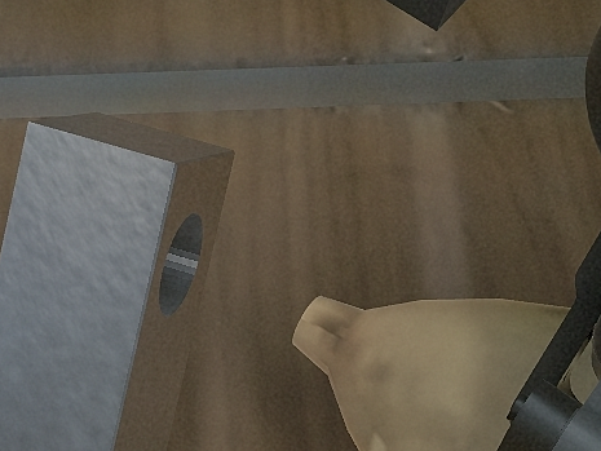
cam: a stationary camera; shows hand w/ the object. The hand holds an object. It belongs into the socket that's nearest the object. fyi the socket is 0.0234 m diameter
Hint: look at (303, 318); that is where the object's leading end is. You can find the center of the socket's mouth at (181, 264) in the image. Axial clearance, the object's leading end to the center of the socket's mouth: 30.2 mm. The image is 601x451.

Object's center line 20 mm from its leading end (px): (383, 363)
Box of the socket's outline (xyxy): [159, 213, 202, 316]
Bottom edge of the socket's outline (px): (165, 316)
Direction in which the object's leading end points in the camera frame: [-0.83, -0.47, 0.29]
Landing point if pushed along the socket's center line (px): (174, 279)
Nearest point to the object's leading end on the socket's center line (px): (310, 303)
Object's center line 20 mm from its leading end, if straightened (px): (391, 344)
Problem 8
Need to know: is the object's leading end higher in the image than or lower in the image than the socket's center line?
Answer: Lower
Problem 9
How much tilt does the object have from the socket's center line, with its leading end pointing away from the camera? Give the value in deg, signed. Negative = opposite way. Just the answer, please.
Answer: 1
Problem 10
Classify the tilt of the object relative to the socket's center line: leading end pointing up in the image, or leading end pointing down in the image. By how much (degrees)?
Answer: 13° up
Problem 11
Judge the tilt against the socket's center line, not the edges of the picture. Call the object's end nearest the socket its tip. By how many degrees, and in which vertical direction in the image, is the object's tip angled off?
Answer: 13° up
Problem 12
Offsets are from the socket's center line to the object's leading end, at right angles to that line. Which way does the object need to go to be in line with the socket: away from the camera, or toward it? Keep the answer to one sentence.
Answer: It needs to go away from the camera.
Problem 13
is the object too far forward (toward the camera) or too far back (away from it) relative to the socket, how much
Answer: too far forward, 1.5 mm
